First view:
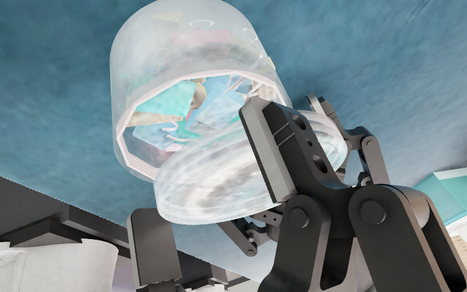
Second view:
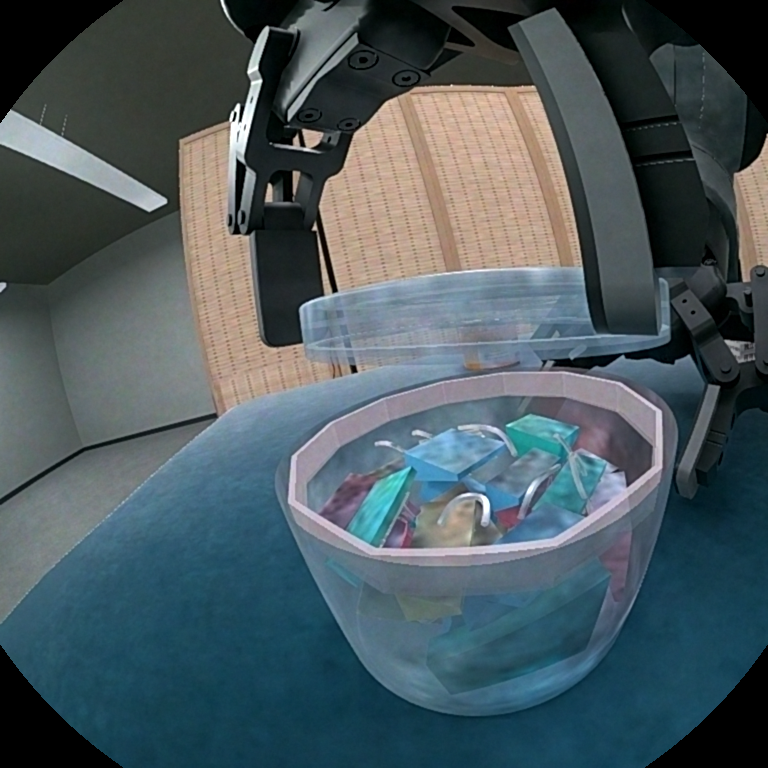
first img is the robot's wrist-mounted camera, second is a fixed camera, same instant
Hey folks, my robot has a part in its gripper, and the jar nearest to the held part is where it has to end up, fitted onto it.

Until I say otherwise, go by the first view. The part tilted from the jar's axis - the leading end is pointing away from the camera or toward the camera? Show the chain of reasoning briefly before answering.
If it were straight, the part would be seen about 61° from end-on
It's seen about 68° from end-on
Its back end leans 68 - 61 = 7° away from the camera, so its leading end points toward the camera
Answer: toward

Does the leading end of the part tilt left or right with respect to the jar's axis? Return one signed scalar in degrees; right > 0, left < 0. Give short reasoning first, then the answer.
Leading end at [248, 168]
10 mm back along its center line: [253, 184]
If it were straight, that would be at [253, 184]
The difference has a component of 0.3 px right
At about 1.88 px/mm, that's 0.3 / 1.88 = 0.2 mm
Its back end leans asin(0.2 / 10) = 1° that way, so its leading end points left
Answer: -1

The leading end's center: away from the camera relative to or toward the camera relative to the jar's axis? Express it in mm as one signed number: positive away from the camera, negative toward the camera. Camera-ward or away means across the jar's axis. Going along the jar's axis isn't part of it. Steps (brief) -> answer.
The first view: leading end at [248, 168], jar at [208, 139]
The second view: leading end at [487, 334], jar at [471, 421]
Let g be the gap along the axis, d the offset away from the first view's camera, and s the offset to the right in the first view
s ≈ 16.2 mm
In the first view it looks 21.1 mm out along the axis: 0.81 g + 0.59 d - 0.04 s = 21.1
In the second view it looks 8.6 mm across the axis (right is positive): 0.99 d - 0.16 s = 8.6
Solving: g = 18.6 mm, d = 11.3 mm
Answer: +11.3
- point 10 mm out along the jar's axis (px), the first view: [212, 153]
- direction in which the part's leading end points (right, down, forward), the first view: [-0.29, -0.84, 0.46]
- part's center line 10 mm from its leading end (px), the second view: [484, 299]
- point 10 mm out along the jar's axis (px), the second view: [465, 383]
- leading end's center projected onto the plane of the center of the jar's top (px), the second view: [496, 395]
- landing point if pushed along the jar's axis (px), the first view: [239, 141]
